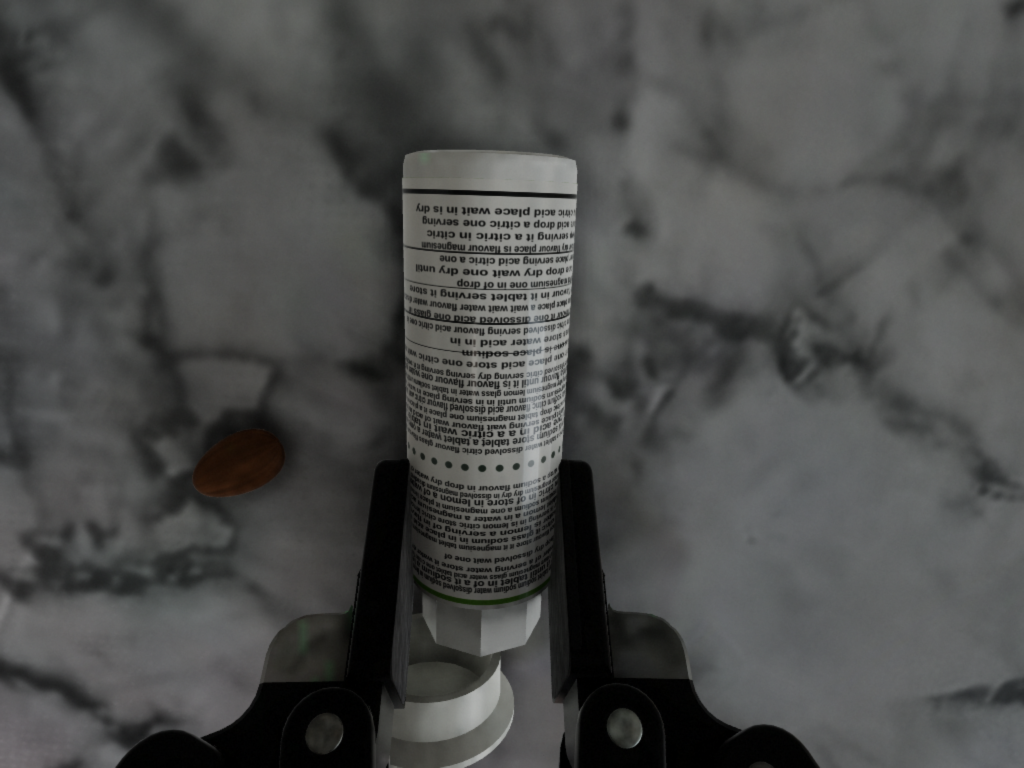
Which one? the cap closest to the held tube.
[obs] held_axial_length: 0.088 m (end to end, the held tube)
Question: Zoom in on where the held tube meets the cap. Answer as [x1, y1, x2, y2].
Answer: [150, 130, 740, 720]
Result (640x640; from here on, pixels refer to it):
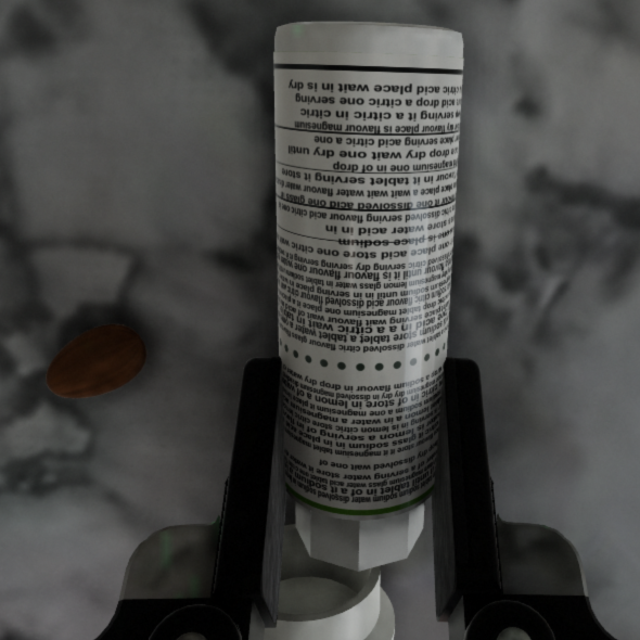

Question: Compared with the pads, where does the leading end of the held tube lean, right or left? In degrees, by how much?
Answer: right, 0.7 deg

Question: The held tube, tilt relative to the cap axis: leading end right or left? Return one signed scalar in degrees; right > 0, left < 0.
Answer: 0.4

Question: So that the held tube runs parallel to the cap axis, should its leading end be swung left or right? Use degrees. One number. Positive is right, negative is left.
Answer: -0.4

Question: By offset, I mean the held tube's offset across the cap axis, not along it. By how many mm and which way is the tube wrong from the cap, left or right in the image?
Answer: 10 mm right

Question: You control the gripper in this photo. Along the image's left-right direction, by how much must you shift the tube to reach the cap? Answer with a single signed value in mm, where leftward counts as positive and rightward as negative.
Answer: +10 mm

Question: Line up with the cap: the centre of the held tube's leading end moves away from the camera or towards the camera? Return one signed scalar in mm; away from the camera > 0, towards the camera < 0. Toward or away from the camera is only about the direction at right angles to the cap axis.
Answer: 0

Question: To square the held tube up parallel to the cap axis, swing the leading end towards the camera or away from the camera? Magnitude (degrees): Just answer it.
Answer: towards, 3.2 deg

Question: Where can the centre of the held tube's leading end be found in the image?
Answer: (359, 527)

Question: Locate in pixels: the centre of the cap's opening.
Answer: (304, 566)

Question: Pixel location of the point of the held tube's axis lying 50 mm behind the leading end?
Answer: (364, 270)

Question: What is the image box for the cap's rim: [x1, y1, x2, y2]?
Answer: [236, 528, 370, 614]

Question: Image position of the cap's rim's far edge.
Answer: (307, 527)

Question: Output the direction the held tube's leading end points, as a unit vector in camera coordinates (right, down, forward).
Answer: [-0.03, 0.96, 0.28]

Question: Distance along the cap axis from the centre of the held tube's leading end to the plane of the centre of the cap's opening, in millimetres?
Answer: 8 mm

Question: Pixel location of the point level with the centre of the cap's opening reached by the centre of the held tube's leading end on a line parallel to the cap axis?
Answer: (358, 565)

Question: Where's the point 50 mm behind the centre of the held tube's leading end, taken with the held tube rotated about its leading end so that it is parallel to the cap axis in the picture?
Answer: (366, 266)

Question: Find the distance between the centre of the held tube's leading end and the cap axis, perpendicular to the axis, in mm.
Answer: 10 mm
